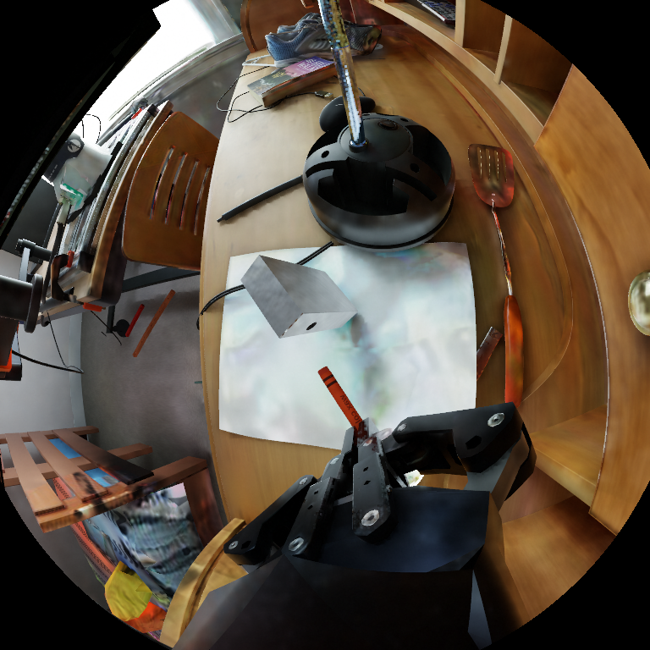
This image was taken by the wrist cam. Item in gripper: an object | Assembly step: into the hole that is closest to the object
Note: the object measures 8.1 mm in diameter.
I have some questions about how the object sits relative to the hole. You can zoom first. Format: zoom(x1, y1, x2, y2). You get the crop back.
zoom(240, 300, 350, 410)
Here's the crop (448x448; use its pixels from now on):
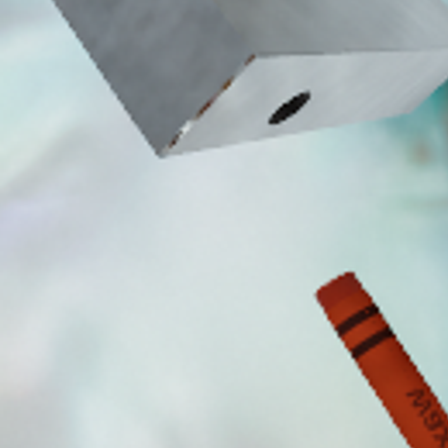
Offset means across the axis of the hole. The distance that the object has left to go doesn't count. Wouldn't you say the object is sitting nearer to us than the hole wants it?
Yes
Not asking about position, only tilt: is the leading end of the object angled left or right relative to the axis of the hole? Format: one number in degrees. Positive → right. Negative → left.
4
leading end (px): [332, 282]
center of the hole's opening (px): [290, 108]
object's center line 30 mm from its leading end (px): [431, 435]
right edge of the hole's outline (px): [311, 92]
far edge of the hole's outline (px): [293, 114]
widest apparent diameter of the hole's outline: 53 px
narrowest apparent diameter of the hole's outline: 15 px
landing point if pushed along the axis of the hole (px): [225, 136]
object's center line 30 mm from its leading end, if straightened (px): [442, 427]
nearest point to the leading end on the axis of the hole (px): [393, 244]
